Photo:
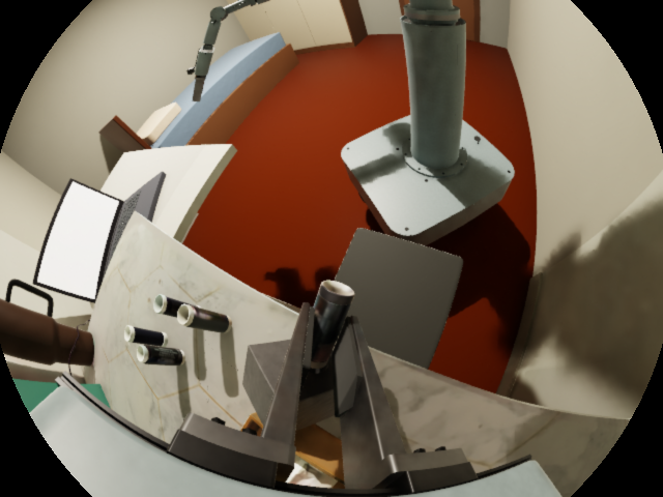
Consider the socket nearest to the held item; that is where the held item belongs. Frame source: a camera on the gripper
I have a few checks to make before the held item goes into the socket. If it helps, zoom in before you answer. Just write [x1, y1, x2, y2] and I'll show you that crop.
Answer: [260, 250, 420, 410]
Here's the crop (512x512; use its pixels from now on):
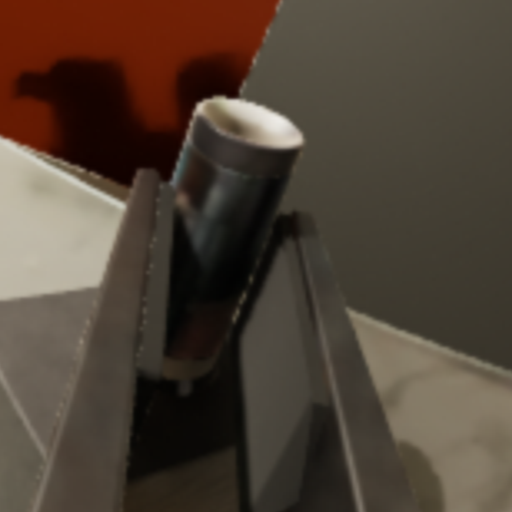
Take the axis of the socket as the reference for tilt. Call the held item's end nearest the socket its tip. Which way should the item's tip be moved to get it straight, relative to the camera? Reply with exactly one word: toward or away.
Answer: away
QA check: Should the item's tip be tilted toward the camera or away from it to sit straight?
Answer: The tip should be tilted 3.4° away from the camera.
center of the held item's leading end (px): (167, 348)
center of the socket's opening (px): (163, 352)
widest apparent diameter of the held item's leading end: 98 px
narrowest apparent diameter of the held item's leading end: 58 px
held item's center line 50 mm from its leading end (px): (248, 130)
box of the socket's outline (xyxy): [107, 314, 219, 394]
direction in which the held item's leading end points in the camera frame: [-0.31, 0.93, 0.21]
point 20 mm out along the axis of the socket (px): (191, 279)
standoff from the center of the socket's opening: 1.9 mm
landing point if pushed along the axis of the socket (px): (165, 354)
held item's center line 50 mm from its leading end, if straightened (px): (247, 137)
